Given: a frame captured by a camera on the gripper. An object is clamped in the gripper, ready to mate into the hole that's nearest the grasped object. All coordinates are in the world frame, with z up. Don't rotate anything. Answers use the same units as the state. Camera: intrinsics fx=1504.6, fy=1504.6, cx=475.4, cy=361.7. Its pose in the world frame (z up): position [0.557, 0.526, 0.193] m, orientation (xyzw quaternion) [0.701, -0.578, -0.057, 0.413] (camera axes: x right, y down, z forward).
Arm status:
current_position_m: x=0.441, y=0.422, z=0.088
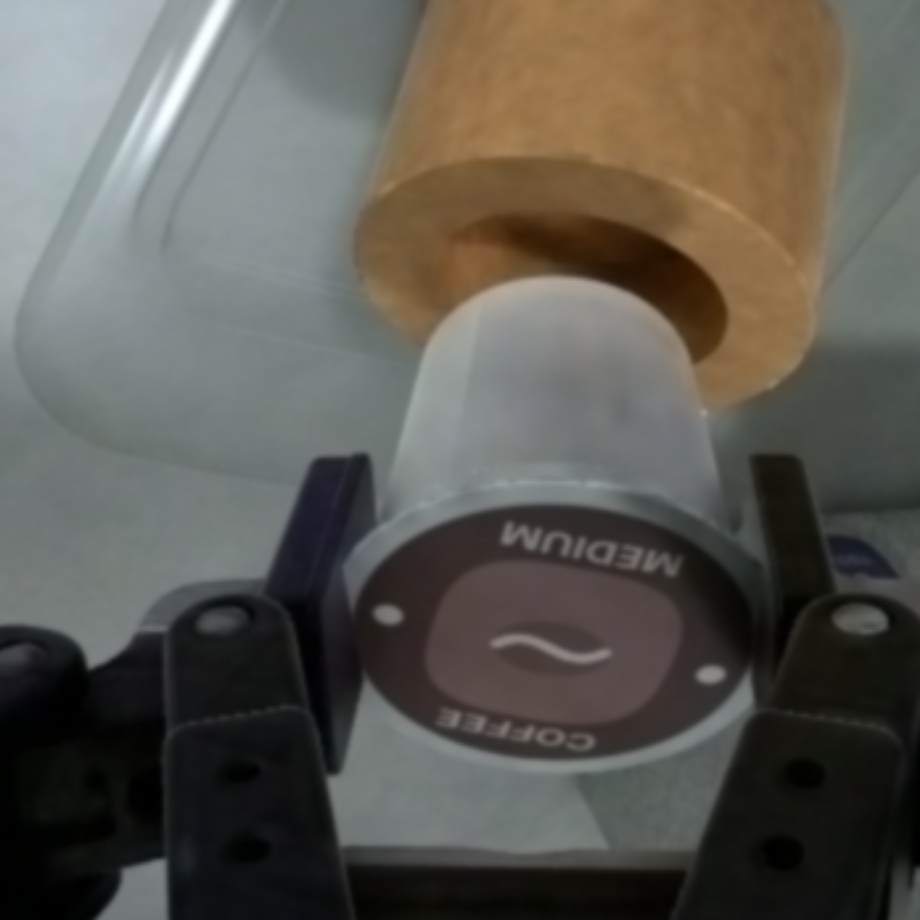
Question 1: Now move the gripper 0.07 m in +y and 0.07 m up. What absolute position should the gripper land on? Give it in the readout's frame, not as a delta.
x=0.441, y=0.492, z=0.158
